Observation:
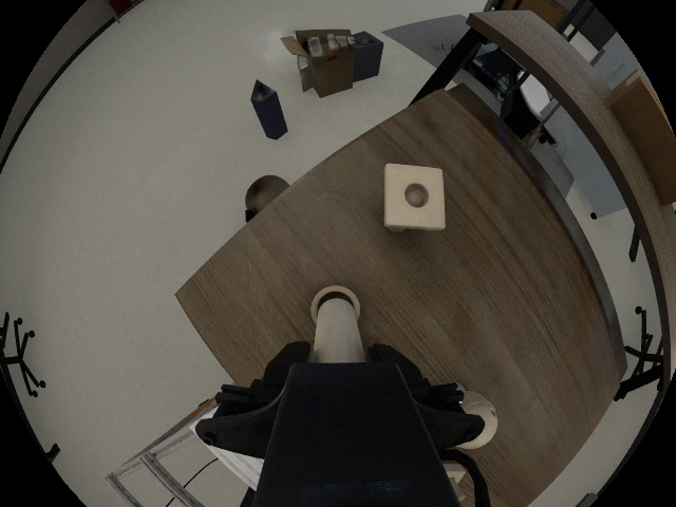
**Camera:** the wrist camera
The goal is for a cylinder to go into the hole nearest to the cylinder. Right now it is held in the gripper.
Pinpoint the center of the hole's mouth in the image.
(335, 310)
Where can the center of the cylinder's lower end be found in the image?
(336, 315)
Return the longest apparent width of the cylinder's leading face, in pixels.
37 px
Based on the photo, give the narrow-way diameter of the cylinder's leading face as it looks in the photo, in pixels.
33 px
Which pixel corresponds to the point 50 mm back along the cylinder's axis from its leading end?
(339, 348)
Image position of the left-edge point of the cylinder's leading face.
(317, 315)
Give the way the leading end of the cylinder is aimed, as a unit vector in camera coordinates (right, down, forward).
[-0.05, -0.17, 0.98]
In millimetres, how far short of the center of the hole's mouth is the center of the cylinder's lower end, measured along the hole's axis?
Unclear when looking along the axis: roughly 0 to 13 mm. A look from the side would help.
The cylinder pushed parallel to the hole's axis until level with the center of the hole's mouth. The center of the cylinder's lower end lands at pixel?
(336, 314)
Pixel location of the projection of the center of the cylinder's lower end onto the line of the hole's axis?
(335, 311)
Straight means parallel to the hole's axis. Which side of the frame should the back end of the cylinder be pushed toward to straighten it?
Left
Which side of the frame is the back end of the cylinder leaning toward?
Right
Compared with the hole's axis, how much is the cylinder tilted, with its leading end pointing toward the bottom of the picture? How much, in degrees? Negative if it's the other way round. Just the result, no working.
-18
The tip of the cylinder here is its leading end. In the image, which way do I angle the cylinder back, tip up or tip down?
Tip down
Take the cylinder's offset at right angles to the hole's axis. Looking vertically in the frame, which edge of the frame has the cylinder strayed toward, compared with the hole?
The bottom edge
